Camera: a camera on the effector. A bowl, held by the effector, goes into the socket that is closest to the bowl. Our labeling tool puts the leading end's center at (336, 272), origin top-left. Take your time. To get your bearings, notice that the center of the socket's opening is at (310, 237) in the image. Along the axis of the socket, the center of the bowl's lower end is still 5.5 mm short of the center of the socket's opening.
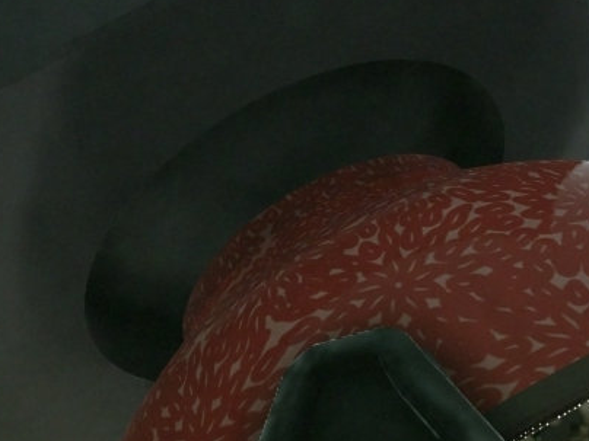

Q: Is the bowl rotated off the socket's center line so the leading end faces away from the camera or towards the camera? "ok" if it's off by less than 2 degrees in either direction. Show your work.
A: Leading end at (336, 272)
10 mm back along its center line: (365, 319)
If it were straight, that would be at (365, 319)
The difference has a component of 0.3 px towards the camera
At about 2.95 px/mm, that's 0.3 / 2.95 = 0.1 mm
Its rear end leans asin(0.1 / 10) = 1° that way, so its leading end points away from the camera
Final answer: ok

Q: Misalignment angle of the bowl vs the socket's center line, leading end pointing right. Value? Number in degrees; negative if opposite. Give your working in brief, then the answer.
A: Leading end at (336, 272)
10 mm back along its center line: (365, 319)
If it were straight, that would be at (365, 319)
The difference has a component of 0.0 px right
At about 6.47 px/mm, that's 0.0 / 6.47 = 0.0 mm
Its rear end leans asin(0.0 / 10) = 0° that way
Final answer: 0

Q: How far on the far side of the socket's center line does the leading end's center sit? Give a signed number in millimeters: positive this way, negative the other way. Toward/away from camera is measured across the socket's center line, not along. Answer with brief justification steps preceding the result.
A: Leading end at (336, 272), socket at (310, 237)
Gap along the axis ≈ 5.5 mm
Pushed straight in, it lands at (320, 247)
Its miss has a component of 14.0 px away from the camera
Scale that way ≈ 3.25 px/mm
Offset = 14.0 / 3.25 = 4.3 mm
Final answer: +4.3
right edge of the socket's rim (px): (502, 118)
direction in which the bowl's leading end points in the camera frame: [-0.47, -0.66, 0.58]
